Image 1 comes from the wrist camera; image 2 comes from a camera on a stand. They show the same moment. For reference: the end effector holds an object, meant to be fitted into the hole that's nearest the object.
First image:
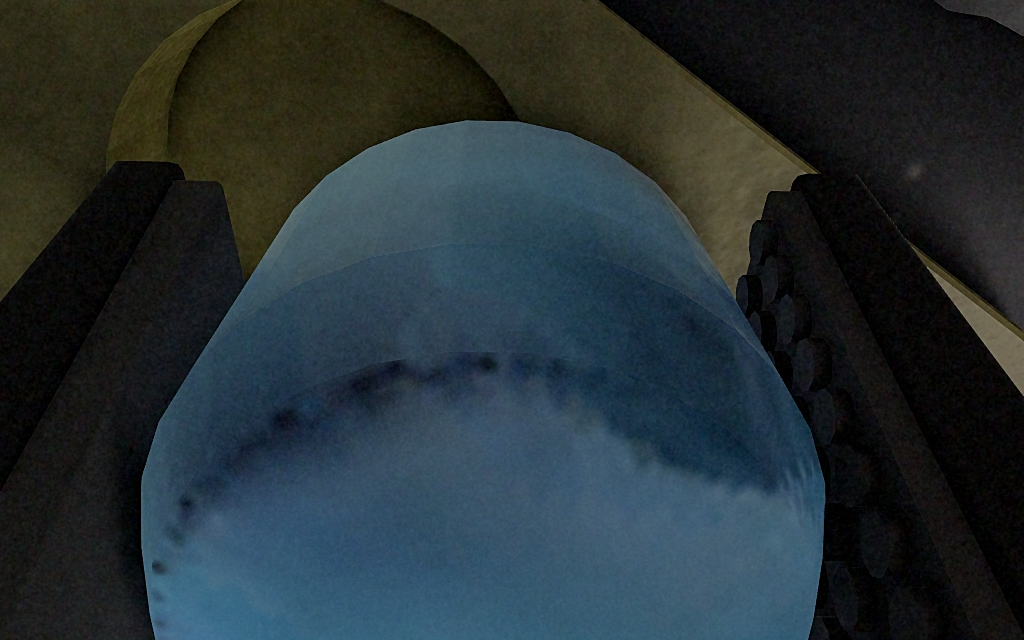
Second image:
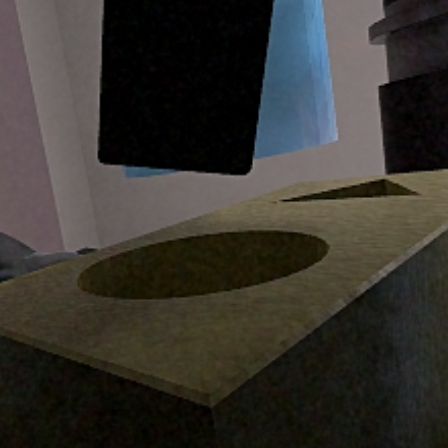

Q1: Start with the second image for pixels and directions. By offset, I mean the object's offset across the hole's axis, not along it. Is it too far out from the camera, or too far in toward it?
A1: Too far out from the camera, 14.8 mm.

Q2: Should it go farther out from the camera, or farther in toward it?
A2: Farther in toward the camera, 14.8 mm.

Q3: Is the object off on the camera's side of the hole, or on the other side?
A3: the other side

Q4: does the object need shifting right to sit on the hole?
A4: no

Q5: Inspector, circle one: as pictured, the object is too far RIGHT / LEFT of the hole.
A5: Right
